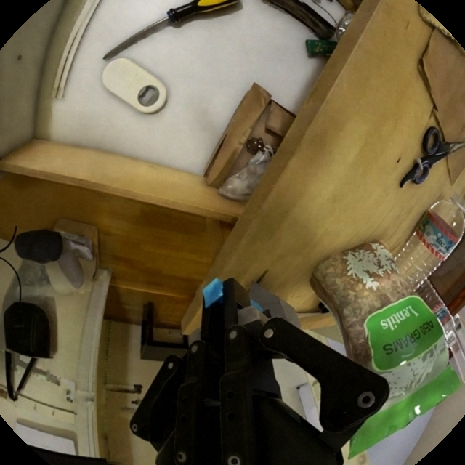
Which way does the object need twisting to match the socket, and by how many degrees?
Clockwise, 14°
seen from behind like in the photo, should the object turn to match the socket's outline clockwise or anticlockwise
clockwise
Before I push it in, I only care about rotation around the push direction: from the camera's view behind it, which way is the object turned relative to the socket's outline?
Counterclockwise
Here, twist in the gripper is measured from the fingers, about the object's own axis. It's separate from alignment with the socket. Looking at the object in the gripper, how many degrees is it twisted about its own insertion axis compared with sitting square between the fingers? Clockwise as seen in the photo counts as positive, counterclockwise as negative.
-15°
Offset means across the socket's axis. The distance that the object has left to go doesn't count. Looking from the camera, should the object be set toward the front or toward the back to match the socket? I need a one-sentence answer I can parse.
It should be set toward the front.
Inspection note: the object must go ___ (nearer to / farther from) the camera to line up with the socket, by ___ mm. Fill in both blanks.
Nearer to, 3 mm
